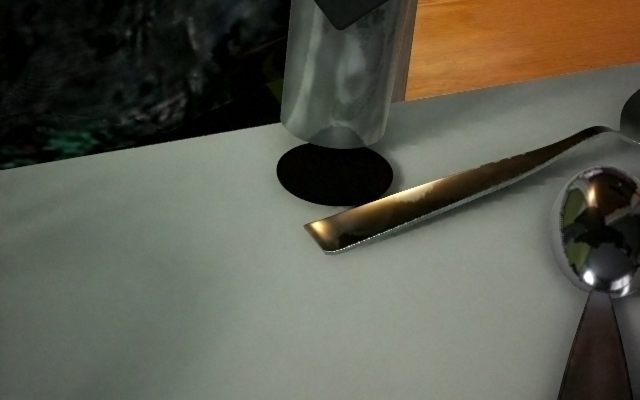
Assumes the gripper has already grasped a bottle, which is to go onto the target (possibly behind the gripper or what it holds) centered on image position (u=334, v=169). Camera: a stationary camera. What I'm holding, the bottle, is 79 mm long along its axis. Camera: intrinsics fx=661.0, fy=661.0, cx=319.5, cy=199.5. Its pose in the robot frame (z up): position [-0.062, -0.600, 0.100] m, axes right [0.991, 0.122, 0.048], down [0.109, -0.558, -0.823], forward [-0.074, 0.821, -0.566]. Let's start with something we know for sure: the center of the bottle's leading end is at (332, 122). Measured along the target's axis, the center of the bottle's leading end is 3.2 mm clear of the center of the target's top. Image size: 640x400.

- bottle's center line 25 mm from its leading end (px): (344, 44)
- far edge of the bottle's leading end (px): (334, 99)
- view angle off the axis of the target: 58°
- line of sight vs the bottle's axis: 63°
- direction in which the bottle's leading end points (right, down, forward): [-0.12, 0.82, 0.55]
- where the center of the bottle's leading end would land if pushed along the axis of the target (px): (332, 131)
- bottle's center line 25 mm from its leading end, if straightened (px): (337, 43)
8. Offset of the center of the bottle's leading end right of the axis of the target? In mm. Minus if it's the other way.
-2
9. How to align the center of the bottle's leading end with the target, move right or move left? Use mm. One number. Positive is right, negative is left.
2
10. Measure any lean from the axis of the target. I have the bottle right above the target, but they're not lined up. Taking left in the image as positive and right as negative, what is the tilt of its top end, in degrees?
-4°
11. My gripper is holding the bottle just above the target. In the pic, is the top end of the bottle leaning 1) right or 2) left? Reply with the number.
1
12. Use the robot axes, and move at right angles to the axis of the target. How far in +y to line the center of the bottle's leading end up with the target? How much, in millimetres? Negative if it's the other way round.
-22
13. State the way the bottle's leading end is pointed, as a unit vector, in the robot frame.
[-0.07, -0.02, -1.00]
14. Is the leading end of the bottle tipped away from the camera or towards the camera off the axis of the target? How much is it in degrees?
towards, 1°
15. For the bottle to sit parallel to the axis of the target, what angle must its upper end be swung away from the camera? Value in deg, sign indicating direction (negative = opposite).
-1
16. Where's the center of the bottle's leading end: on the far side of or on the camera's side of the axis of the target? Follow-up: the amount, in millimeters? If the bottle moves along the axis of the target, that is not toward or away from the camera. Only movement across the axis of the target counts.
far side, 22 mm
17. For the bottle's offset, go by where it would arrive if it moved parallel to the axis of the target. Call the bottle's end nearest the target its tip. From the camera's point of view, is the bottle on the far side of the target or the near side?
The far side
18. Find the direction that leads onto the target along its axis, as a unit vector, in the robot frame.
[0.00, 0.00, -1.00]
